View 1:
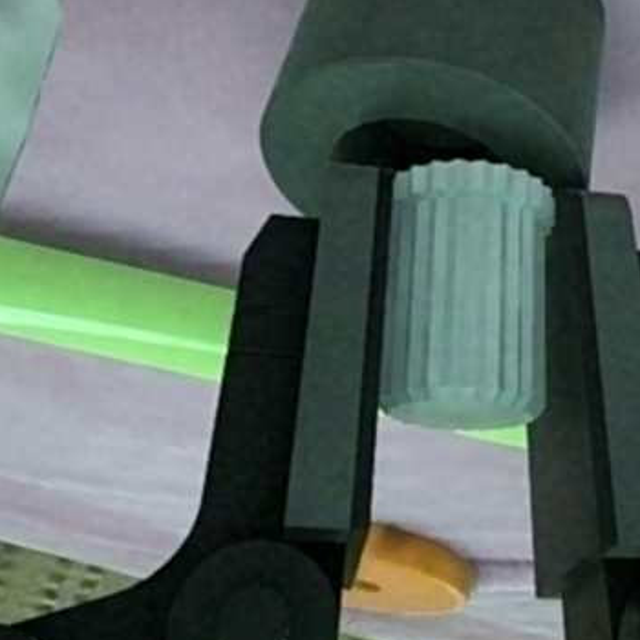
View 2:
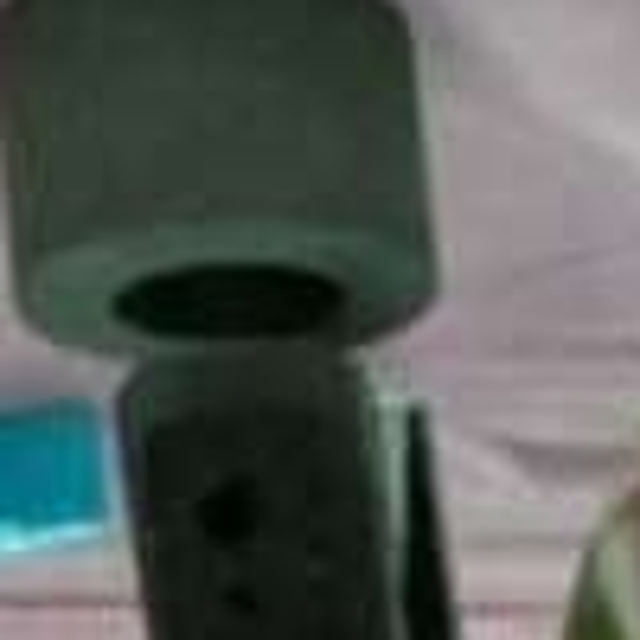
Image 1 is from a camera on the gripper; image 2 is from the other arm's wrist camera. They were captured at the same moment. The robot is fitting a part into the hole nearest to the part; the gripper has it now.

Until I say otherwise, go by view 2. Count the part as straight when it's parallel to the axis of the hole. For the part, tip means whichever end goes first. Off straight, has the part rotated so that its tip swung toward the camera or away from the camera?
Toward the camera
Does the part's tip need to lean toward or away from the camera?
It needs to lean away from the camera.
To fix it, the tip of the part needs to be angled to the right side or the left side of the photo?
It needs to be angled to the left side.
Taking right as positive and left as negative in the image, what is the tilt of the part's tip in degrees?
7°
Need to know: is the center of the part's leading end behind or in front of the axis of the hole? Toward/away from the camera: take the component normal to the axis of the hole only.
behind
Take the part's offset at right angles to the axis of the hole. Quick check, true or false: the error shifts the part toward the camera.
False
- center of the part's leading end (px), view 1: [467, 199]
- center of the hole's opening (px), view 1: [421, 180]
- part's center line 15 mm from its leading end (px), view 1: [462, 334]
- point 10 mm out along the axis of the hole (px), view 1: [403, 252]
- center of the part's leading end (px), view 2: [318, 368]
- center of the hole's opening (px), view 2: [231, 303]
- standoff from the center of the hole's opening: 6 mm
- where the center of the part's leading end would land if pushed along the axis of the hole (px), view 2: [312, 312]
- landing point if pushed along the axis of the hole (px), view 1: [475, 160]
